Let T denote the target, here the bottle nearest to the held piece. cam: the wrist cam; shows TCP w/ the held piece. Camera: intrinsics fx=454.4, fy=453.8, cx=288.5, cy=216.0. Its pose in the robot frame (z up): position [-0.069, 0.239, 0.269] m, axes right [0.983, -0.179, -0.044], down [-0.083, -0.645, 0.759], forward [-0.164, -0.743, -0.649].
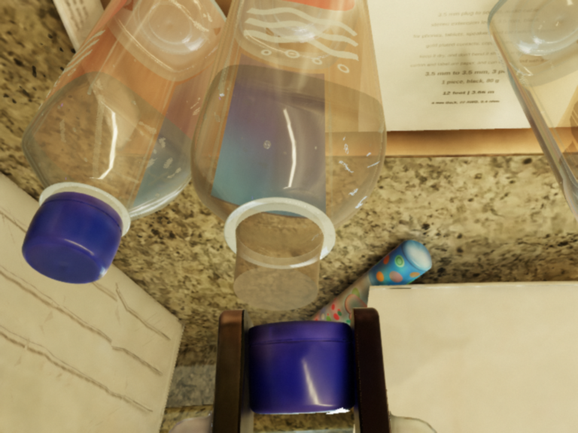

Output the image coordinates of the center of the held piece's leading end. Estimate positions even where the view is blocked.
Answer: (298, 328)
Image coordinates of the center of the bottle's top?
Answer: (275, 290)
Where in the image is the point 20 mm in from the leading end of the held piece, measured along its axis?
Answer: (302, 404)
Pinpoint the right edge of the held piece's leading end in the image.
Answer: (351, 326)
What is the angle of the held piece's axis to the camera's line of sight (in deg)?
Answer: 82°
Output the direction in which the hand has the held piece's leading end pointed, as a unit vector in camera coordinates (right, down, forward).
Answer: [-0.04, -0.93, 0.36]
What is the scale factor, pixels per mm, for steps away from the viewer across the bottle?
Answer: 1.9
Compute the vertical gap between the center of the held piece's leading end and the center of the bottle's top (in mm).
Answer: 5 mm
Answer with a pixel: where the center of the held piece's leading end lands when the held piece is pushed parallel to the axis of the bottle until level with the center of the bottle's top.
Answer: (299, 312)
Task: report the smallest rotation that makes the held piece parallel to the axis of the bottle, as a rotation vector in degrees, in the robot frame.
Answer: [-20, -1, 0]
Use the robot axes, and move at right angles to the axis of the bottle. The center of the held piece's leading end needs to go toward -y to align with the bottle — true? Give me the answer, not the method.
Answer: no
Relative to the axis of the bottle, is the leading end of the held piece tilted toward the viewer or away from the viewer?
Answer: toward
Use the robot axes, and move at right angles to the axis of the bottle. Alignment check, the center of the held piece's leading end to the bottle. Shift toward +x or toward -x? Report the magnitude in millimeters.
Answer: -x, 5 mm
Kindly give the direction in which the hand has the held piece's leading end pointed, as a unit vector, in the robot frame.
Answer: [-0.02, 0.34, -0.94]
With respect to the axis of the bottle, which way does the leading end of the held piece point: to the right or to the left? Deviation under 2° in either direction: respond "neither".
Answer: left
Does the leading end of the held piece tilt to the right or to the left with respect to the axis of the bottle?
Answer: left
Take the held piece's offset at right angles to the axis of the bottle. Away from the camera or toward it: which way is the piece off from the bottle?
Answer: away
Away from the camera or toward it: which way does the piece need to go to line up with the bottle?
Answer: toward
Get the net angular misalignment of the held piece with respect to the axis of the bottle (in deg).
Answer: 20°
